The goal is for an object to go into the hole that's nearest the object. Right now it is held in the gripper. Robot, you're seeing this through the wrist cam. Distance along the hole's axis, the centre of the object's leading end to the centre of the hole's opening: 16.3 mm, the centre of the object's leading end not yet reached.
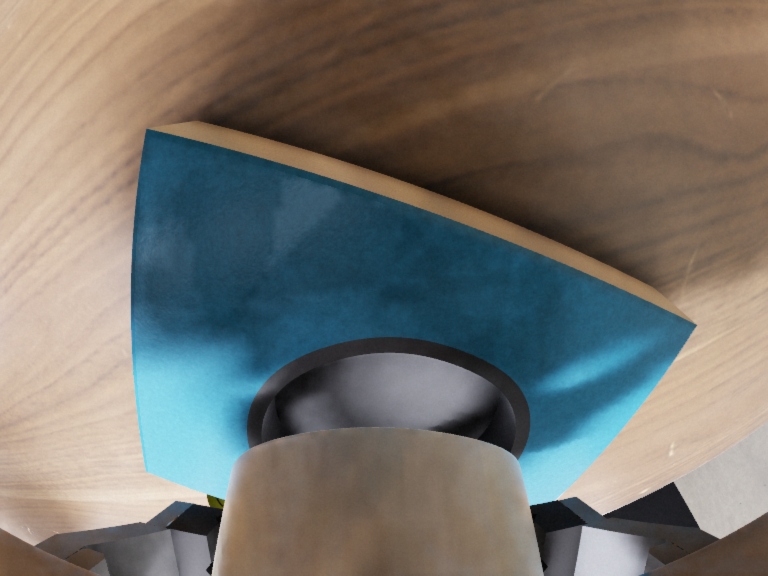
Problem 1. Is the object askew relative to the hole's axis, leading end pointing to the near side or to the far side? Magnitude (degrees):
Near side, 11 degrees

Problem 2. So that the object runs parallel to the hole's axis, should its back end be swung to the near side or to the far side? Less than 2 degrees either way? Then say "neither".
Near side

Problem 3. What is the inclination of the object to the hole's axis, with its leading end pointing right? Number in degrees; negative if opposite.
-1

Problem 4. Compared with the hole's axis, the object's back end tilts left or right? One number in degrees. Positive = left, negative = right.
-1

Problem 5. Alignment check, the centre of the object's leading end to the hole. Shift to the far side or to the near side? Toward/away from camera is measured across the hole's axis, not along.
Far side

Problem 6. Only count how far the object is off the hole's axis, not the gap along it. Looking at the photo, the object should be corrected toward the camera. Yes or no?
No

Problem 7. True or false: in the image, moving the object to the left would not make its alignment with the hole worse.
False

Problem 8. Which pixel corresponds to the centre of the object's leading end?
(375, 498)

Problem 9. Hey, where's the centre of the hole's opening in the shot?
(389, 455)

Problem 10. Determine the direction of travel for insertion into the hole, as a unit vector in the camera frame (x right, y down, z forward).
[-0.02, -0.44, 0.90]

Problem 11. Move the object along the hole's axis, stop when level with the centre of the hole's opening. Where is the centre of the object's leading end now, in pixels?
(375, 447)
